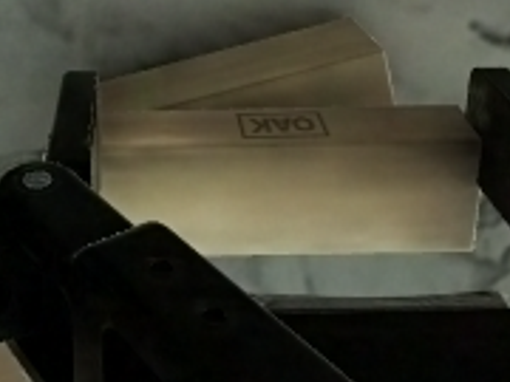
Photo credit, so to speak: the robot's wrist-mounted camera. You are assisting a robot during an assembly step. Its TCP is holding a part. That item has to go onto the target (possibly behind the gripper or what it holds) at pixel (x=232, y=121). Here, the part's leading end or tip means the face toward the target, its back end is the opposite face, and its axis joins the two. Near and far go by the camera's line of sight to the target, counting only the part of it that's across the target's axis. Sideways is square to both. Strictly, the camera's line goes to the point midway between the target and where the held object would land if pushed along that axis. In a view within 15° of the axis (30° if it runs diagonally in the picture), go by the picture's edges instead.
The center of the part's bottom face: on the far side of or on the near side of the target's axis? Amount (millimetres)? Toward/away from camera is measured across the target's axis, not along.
Far side, 4.6 mm
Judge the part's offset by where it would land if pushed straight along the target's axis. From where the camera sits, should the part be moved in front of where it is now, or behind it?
in front
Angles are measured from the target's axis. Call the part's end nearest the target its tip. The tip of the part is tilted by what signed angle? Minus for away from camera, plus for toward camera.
+3°
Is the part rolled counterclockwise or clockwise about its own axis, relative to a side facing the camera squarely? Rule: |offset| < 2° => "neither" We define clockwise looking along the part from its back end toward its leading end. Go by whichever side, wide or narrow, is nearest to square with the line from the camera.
Clockwise
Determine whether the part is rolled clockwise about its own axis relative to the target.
Yes
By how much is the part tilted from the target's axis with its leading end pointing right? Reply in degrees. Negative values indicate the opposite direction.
5
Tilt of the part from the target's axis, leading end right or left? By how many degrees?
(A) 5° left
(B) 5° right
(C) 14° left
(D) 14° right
B
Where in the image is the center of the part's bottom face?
(273, 160)
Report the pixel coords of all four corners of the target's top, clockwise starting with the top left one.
(64, 133), (386, 48), (397, 109), (81, 192)
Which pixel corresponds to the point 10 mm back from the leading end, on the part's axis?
(281, 188)
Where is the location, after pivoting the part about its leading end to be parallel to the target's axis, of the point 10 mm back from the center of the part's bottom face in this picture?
(284, 184)
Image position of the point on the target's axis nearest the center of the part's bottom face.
(245, 151)
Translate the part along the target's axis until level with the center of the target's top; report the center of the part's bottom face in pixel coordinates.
(258, 129)
